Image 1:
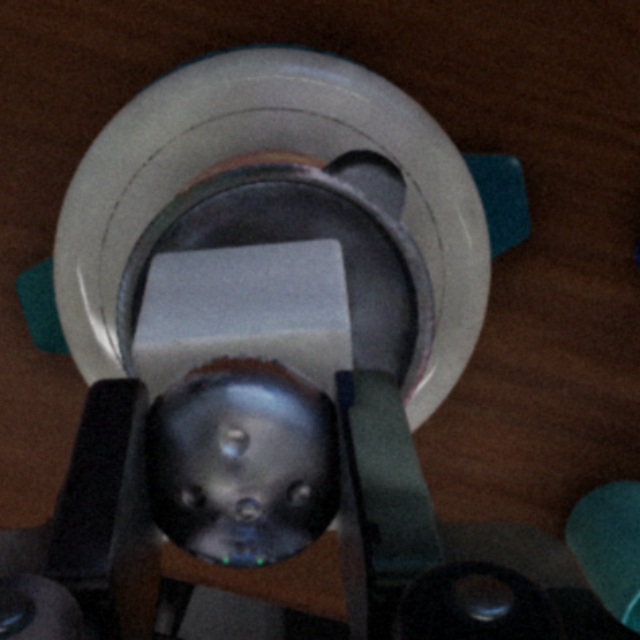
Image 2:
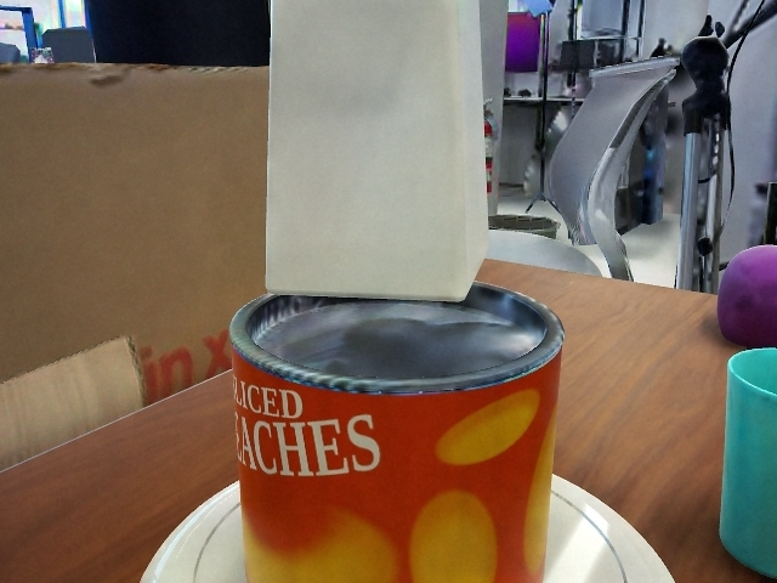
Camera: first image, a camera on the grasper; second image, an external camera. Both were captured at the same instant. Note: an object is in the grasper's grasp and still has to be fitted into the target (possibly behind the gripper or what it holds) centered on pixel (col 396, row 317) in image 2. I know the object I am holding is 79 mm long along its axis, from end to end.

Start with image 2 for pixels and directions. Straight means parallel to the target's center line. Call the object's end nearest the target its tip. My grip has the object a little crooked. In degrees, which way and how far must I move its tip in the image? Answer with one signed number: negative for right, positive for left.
2°

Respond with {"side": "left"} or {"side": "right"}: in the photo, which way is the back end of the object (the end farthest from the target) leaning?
{"side": "left"}

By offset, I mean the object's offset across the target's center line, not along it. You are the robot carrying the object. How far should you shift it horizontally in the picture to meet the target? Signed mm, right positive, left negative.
+1.9 mm

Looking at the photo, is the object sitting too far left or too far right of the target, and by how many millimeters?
Too far left, 1.9 mm

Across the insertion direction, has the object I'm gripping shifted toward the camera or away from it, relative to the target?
It has shifted toward the camera.
